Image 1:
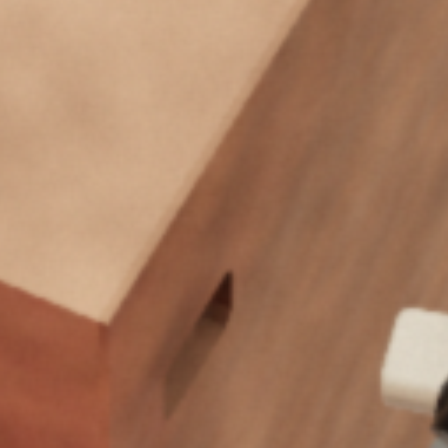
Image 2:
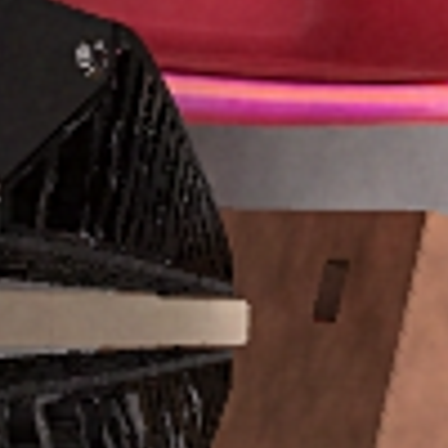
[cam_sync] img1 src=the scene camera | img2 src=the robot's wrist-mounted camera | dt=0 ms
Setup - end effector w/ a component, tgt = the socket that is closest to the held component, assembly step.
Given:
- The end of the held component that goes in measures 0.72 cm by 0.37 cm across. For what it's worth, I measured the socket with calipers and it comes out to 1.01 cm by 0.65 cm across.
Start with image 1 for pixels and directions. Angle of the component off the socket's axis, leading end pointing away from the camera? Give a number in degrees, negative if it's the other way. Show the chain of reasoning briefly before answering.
If it were straight, the component would be seen about 77° from end-on
It's seen about 82° from end-on
Its tail end leans 82 - 77 = 5° farther from the camera, so its leading end points closer to the camera
=> -5

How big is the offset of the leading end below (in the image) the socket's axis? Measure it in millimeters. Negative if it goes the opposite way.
-4.3

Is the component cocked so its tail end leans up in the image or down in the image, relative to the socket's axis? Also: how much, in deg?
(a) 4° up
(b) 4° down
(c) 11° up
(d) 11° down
c

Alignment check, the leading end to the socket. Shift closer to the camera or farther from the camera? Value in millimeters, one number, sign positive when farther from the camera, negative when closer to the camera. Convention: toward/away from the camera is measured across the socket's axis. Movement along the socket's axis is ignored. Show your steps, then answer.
Image 1: leading end at [389, 355], socket at [198, 346]
Image 2: leading end at [243, 322], socket at [330, 290]
Let g be the gap along the axis, d the offset away from image 1's camera, and s the offset downward in image 1
s ≈ -4.3 mm
In image 1 it looks 12.1 mm out along the axis: 0.97 g + 0.25 d = 12.1
In image 2 it looks 8.0 mm across the axis (down is positive): 0.61 d - 0.79 s = 8.0
Solving: g = 10.5 mm, d = 7.5 mm
=> -7.5
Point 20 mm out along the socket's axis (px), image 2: [212, 256]
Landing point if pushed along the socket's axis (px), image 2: [304, 337]
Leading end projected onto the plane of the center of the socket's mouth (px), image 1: [248, 297]

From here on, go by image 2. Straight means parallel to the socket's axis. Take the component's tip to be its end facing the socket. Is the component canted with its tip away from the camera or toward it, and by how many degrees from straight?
Tip away from the camera, 3°

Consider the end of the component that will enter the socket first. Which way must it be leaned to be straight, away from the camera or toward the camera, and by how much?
Toward the camera, 3°

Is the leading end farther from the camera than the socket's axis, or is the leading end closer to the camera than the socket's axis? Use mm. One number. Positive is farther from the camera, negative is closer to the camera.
3.4

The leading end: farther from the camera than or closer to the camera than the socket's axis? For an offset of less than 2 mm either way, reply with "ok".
Farther
